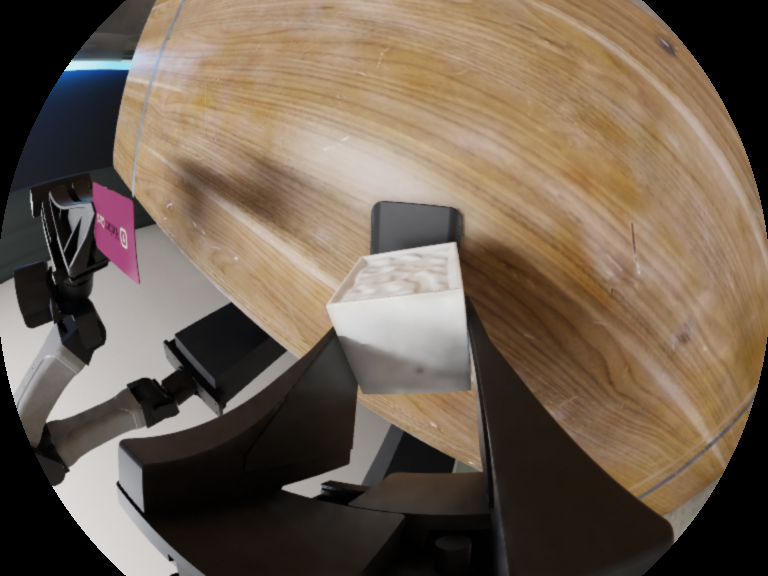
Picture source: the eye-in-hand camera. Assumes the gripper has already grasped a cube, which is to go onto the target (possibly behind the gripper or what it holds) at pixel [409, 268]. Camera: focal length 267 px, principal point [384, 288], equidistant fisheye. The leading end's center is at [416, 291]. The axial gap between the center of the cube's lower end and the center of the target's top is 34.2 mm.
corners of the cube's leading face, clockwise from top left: [360, 256], [456, 241], [466, 324], [383, 332]
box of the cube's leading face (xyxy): [360, 241, 466, 332]
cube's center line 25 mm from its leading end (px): [411, 316]
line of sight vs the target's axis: 23 deg
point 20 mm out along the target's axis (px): [401, 277]
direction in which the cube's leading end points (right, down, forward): [0.20, -0.47, 0.86]
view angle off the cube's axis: 30 deg
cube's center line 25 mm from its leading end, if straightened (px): [403, 310]
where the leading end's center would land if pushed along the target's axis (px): [428, 273]
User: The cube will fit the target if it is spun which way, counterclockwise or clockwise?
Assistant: clockwise
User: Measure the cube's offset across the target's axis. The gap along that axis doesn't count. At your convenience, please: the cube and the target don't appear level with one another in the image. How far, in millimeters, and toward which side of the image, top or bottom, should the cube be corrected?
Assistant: Toward the top, 2 mm
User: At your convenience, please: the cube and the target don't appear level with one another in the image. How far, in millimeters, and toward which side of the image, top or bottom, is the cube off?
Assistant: Toward the bottom, 2 mm
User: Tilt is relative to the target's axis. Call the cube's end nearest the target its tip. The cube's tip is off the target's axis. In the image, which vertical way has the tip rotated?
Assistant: Up
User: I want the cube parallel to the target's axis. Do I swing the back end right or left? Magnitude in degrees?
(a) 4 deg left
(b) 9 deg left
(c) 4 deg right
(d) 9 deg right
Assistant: b
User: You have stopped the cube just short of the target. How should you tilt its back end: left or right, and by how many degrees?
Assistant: Left, 9°
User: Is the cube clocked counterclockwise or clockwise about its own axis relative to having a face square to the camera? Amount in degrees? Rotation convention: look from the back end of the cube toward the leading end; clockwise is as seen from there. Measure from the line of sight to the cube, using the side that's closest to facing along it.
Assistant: counterclockwise, 20 deg
